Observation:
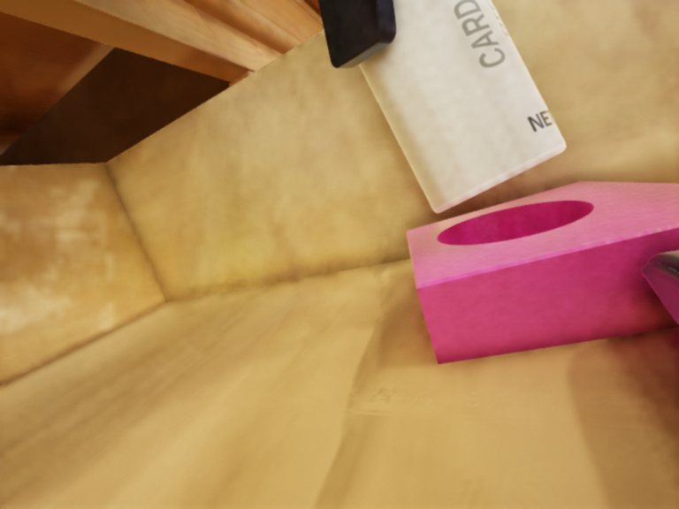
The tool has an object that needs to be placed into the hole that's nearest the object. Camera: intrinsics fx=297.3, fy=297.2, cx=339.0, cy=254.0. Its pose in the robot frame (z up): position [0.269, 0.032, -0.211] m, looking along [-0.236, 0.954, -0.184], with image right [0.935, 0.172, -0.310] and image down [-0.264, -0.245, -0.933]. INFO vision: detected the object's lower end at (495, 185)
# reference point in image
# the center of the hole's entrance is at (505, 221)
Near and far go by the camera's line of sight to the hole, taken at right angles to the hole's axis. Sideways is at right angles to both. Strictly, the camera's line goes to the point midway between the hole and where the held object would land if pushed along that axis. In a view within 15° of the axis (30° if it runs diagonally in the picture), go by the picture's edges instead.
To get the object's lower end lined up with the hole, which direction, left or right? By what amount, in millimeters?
right, 0.8 mm

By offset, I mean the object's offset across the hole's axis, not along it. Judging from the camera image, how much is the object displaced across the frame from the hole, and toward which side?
0.8 mm toward the left

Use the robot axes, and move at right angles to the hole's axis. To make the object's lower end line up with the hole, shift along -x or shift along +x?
+x

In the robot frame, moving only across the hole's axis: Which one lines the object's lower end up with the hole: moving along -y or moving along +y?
+y

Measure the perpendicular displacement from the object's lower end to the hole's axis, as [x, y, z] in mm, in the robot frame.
[1.7, 2.8, 0.0]

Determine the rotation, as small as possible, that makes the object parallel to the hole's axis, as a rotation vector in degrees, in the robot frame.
[9, 11, 0]

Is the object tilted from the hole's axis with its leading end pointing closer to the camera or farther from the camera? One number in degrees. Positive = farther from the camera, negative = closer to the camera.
-6

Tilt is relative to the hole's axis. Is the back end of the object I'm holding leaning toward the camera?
No.

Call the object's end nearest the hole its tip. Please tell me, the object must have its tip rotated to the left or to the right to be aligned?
To the left.
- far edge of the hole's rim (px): (503, 209)
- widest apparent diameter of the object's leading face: 147 px
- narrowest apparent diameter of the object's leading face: 2 px
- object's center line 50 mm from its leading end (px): (423, 45)
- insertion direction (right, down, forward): [0.31, 0.93, 0.18]
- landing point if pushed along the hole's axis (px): (503, 224)
